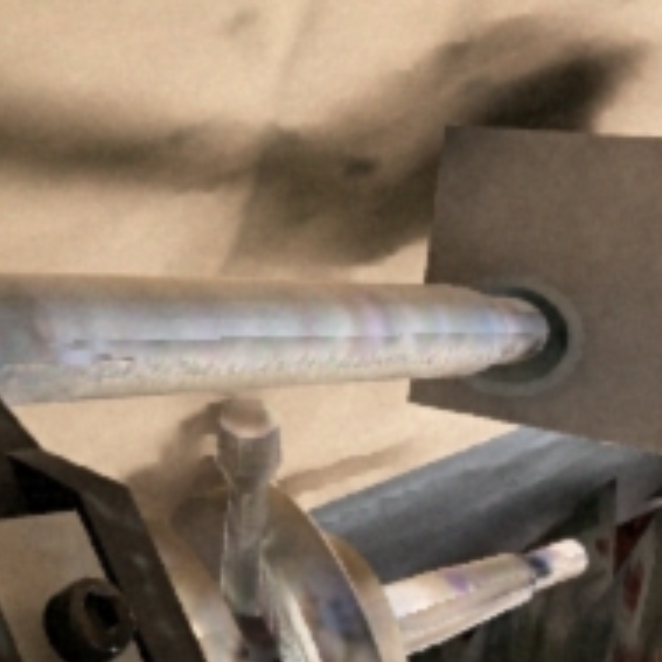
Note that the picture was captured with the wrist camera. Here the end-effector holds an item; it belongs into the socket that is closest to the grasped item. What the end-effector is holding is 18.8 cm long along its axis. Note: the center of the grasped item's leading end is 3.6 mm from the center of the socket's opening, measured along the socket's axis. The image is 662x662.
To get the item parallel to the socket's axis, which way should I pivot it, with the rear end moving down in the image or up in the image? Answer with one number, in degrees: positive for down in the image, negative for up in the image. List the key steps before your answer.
Leading end at (506, 329)
50 mm back along its center line: (302, 335)
If it were straight, that would be at (297, 324)
The difference has a component of 10.4 px down in the image
At about 8.75 px/mm, that's 10.4 / 8.75 = 1.2 mm
Its rear end leans asin(1.2 / 50) = 1° that way, so its leading end points up in the image
Answer: -1

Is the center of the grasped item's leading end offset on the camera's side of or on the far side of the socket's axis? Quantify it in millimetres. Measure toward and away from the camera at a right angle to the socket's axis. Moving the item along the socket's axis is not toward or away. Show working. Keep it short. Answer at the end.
Leading end at (506, 329), socket at (507, 335)
Gap along the axis ≈ 3.6 mm
Pushed straight in, it lands at (518, 329)
Its miss has a component of 11.2 px towards the camera
Scale that way ≈ 6.55 px/mm
Offset = 11.2 / 6.55 = 1.7 mm
Answer: 1.7 mm to the camera's side

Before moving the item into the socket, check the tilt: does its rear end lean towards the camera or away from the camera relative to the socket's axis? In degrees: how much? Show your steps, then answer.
If it were straight, the item would be seen about 27° from end-on
It's seen about 27° from end-on
Its rear end leans 27 - 27 = 0°
Answer: 0°
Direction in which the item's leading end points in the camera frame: [0.68, -0.03, 0.74]
